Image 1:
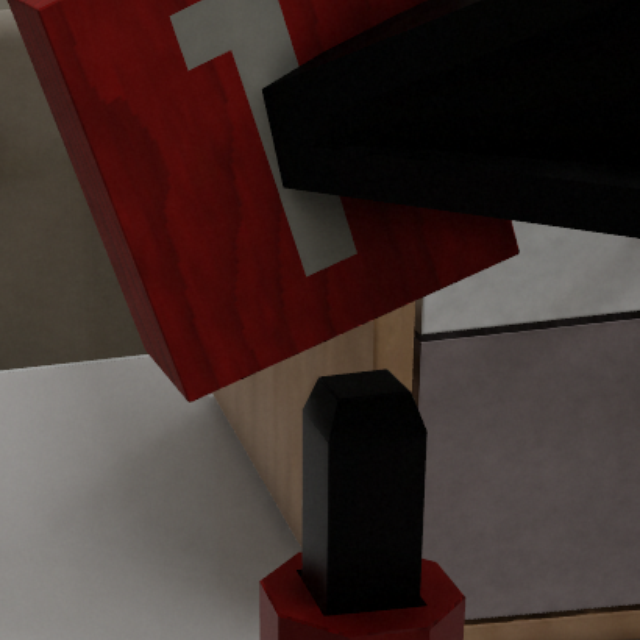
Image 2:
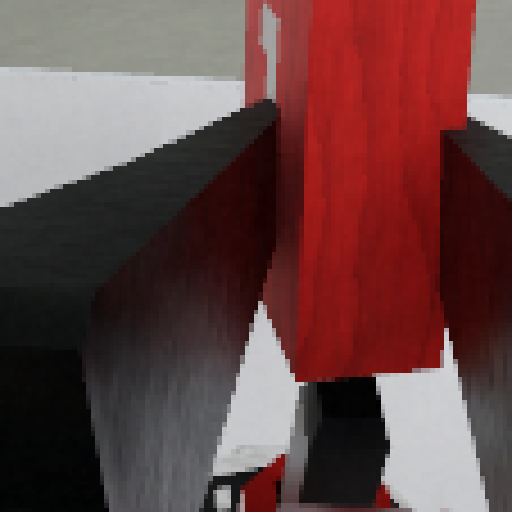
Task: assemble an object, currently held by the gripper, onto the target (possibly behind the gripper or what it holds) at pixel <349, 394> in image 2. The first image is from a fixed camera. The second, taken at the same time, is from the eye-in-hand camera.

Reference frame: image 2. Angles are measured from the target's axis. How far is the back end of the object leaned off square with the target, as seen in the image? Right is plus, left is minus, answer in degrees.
-7°
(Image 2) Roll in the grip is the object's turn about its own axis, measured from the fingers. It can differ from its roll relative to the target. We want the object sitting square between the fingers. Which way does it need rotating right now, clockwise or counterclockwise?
It needs rotating clockwise, by 15°.
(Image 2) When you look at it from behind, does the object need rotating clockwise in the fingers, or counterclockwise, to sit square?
clockwise
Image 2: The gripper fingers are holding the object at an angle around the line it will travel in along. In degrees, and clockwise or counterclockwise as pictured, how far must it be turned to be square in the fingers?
15 degrees, clockwise
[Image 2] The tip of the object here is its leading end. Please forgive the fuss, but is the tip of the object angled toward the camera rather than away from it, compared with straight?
Yes
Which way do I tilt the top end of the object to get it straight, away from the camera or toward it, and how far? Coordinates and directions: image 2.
Toward the camera, 16 degrees
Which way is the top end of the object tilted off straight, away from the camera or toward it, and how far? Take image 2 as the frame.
Away from the camera, 16 degrees
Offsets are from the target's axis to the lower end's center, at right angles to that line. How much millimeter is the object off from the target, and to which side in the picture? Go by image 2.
5 mm to the left
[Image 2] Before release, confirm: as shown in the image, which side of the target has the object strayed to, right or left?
Left
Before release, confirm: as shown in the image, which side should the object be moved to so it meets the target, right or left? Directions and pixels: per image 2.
Right
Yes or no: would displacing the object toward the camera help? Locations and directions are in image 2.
Yes
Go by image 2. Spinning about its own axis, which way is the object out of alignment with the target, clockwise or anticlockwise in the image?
It's out anticlockwise.
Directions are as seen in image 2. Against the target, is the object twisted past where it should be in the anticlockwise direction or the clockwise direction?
anticlockwise
